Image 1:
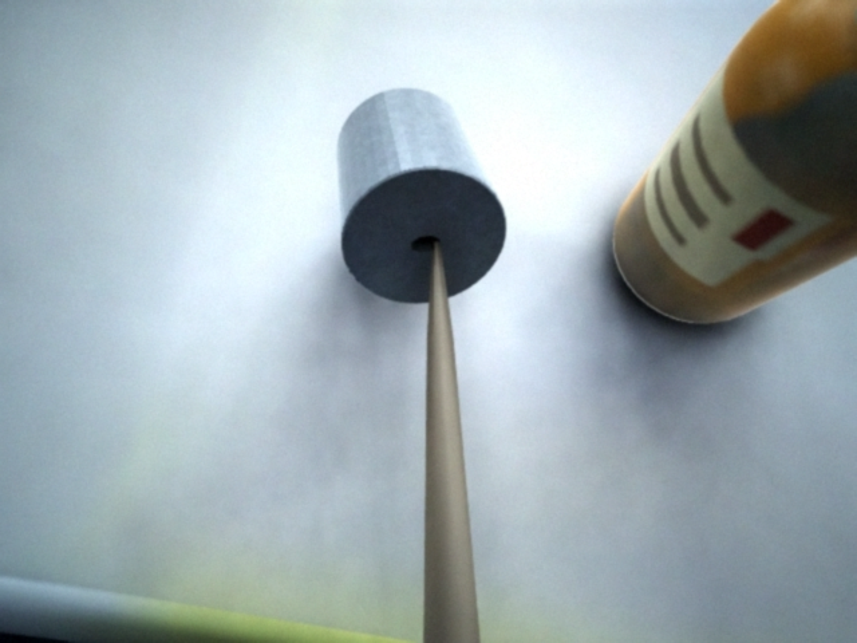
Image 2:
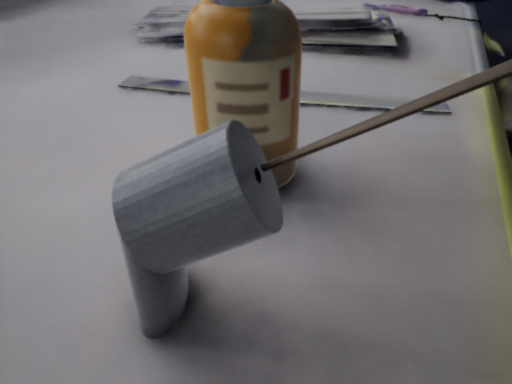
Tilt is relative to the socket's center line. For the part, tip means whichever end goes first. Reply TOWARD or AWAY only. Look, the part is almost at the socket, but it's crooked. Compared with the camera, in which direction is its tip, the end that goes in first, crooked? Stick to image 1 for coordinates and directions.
AWAY

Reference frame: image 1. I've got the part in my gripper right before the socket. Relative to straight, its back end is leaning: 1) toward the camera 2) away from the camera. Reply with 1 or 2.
1

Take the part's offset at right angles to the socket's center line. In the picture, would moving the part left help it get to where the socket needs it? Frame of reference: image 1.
Yes

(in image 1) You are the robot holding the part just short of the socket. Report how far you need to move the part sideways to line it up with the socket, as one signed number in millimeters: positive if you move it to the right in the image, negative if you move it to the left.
-2.6 mm

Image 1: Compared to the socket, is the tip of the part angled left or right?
Right.
